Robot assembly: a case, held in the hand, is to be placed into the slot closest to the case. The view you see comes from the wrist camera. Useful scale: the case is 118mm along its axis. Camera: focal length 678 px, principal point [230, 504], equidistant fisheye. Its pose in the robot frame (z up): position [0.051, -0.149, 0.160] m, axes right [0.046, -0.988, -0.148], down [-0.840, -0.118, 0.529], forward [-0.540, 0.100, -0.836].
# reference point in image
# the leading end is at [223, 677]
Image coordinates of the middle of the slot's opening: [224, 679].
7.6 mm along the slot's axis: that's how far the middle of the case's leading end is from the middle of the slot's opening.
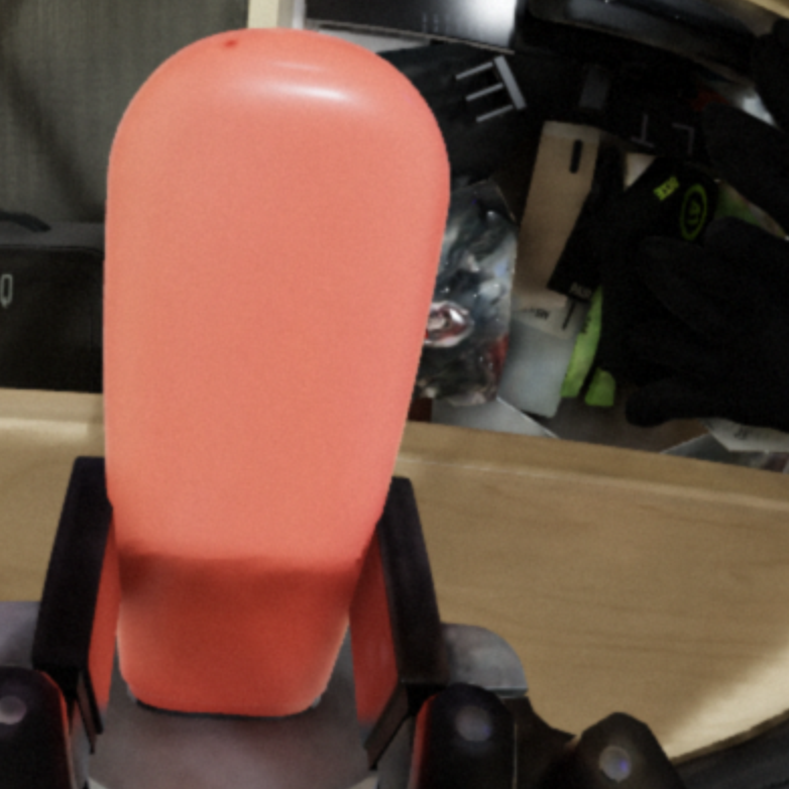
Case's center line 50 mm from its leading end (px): [242, 515]
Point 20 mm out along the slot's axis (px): [225, 628]
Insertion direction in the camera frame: [-0.01, 0.71, 0.70]
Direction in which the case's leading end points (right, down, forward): [-0.07, 0.70, 0.72]
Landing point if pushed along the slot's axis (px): [223, 695]
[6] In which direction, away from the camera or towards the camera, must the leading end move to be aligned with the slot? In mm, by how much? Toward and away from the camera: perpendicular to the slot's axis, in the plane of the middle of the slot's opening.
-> Away, 4.2 mm
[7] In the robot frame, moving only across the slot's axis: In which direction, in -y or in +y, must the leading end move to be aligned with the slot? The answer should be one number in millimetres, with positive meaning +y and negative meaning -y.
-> 0.4
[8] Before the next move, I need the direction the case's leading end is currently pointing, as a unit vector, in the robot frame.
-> [-0.97, 0.05, -0.22]
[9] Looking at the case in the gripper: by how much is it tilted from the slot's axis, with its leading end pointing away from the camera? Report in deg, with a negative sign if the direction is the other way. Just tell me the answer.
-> 1
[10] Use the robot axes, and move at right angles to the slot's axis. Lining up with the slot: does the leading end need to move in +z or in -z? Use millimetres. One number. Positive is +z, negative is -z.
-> -4.1
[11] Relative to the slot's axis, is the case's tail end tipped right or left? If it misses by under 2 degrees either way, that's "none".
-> Right
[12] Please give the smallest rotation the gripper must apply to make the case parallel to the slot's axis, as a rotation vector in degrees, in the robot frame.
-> [-1, 1, 3]
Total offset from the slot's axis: 4.2 mm
